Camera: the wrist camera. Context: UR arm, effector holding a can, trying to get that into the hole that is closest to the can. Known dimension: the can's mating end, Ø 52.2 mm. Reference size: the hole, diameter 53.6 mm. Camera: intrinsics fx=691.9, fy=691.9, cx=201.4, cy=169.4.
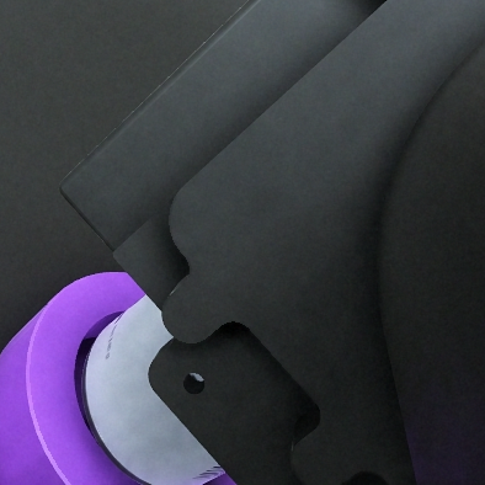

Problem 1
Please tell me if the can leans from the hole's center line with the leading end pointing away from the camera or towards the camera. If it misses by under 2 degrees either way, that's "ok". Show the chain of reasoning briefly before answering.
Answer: If it were straight, the can would be seen about 42° from end-on
It's seen about 42° from end-on
Its tail end leans 42 - 42 = 0°
So: ok
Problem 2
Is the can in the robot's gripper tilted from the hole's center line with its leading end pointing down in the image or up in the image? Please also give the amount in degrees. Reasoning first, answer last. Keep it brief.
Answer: Leading end at [156, 400]
10 mm back along its center line: [176, 387]
If it were straight, that would be at [175, 387]
The difference has a component of 0.6 px down in the image
At about 3.58 px/mm, that's 0.6 / 3.58 = 0.2 mm
Its tail end leans asin(0.2 / 10) = 1° that way, so its leading end points up in the image
So: up, 1 degree
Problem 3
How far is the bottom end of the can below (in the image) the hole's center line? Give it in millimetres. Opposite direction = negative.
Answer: 2.9
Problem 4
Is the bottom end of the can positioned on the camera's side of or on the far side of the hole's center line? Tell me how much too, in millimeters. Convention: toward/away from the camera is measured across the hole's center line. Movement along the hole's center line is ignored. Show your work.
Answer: Leading end at [156, 400], hole at [152, 390]
Gap along the axis ≈ 3.0 mm
Pushed straight in, it lands at [150, 404]
Its miss has a component of 9.7 px towards the camera
Scale that way ≈ 2.56 px/mm
Offset = 9.7 / 2.56 = 3.8 mm
So: camera's side, 3.8 mm
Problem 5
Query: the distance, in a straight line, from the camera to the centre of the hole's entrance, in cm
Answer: 22.0 cm
